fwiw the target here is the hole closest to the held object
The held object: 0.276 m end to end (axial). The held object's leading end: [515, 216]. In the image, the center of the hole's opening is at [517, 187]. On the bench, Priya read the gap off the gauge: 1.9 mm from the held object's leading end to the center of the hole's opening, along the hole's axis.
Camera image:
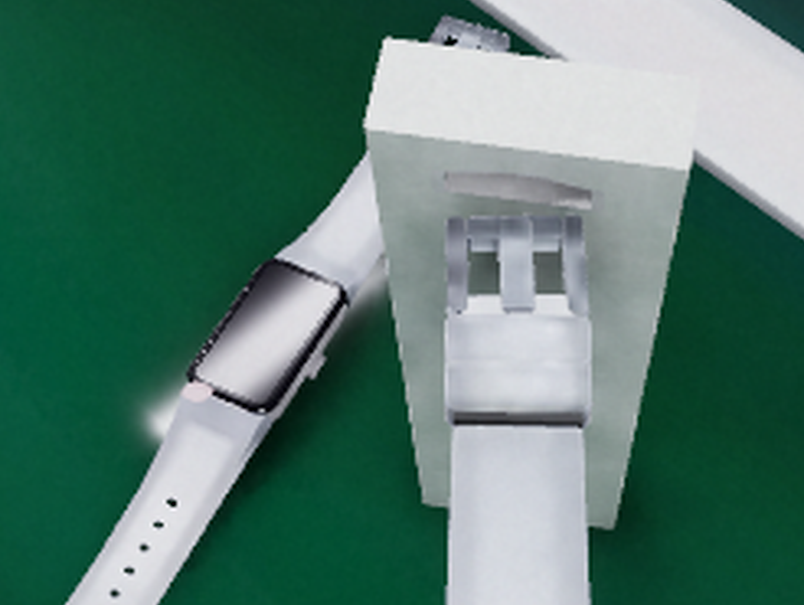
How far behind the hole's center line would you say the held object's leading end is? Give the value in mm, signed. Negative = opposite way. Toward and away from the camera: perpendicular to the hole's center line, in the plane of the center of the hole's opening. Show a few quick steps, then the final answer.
Leading end at [515, 216], hole at [517, 187]
Gap along the axis ≈ 1.9 mm
Pushed straight in, it lands at [517, 206]
Its miss has a component of 18.7 px away from the viewer
Scale that way ≈ 5.28 px/mm
Offset = 18.7 / 5.28 = 3.5 mm
So: 3.5
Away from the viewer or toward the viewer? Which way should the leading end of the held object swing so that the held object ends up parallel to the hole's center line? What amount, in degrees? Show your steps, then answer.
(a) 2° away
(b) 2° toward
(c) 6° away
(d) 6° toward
If it were straight, the held object would be seen about 47° from end-on
It's seen about 45° from end-on
Its rear end leans 47 - 45 = 2° toward the viewer, so its leading end points away from the viewer
So: b
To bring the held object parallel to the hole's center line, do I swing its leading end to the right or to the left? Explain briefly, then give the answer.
Leading end at [515, 216]
50 mm back along its center line: [511, 513]
If it were straight, that would be at [465, 512]
The difference has a component of 45.6 px to the right
At about 7.49 px/mm, that's 45.6 / 7.49 = 6.1 mm
Its rear end leans asin(6.1 / 50) = 7° that way, so its leading end points to the left
So: right
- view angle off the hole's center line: 45°
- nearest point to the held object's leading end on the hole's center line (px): [515, 197]
